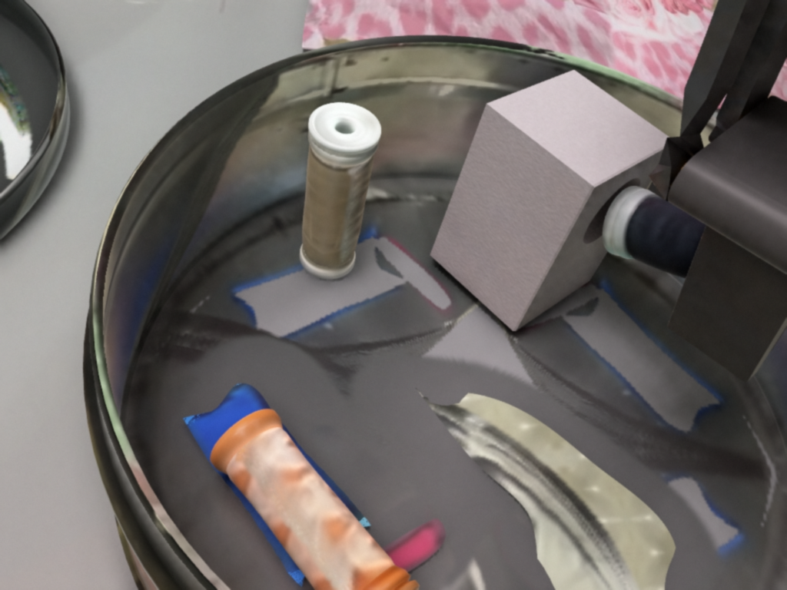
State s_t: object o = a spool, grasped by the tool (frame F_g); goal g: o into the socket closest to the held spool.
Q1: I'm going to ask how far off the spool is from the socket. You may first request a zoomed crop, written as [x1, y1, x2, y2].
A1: [550, 150, 740, 340]
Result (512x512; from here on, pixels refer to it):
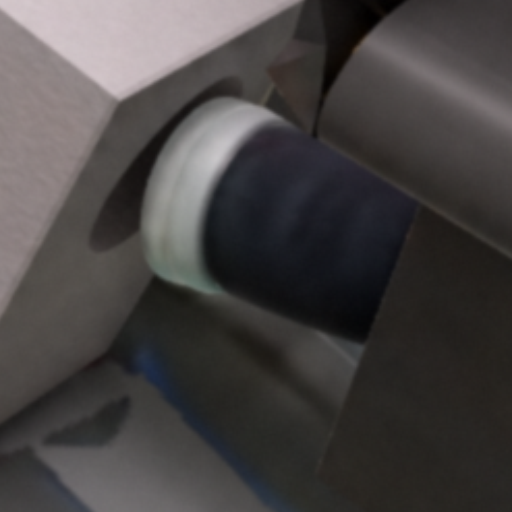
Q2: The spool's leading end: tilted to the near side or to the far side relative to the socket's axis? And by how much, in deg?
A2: 20° to the far side
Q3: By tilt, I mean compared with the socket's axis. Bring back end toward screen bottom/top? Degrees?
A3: Toward screen bottom, 17°
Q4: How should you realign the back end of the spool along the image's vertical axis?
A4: Tilt it down
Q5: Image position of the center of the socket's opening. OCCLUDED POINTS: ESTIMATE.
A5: (166, 166)
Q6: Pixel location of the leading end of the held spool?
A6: (197, 188)
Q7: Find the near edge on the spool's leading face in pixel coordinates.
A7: (149, 164)
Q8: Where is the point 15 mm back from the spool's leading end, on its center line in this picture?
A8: (322, 229)
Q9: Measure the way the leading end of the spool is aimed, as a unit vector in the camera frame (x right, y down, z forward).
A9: [-0.62, -0.34, 0.71]
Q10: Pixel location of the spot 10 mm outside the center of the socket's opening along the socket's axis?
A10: (240, 224)
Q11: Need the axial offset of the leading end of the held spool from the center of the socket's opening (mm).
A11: 4
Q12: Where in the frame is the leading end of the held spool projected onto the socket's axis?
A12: (196, 189)
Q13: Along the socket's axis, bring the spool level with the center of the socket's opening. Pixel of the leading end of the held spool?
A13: (166, 165)
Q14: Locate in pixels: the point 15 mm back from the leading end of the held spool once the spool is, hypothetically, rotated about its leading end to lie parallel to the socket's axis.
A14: (311, 277)
